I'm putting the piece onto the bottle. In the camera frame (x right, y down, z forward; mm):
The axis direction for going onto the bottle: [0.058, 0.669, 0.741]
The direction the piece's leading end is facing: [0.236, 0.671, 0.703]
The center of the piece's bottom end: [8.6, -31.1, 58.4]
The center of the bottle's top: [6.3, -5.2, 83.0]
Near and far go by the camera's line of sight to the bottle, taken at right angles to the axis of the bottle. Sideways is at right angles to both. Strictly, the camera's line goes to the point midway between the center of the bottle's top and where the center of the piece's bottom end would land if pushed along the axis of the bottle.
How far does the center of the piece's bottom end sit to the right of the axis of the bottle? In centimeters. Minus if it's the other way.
+0.4

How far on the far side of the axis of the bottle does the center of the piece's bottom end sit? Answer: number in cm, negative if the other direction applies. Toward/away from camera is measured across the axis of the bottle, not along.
+0.3

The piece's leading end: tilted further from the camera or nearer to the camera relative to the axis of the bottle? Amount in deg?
1° nearer

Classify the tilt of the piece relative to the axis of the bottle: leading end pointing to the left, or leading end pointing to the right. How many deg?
10° right
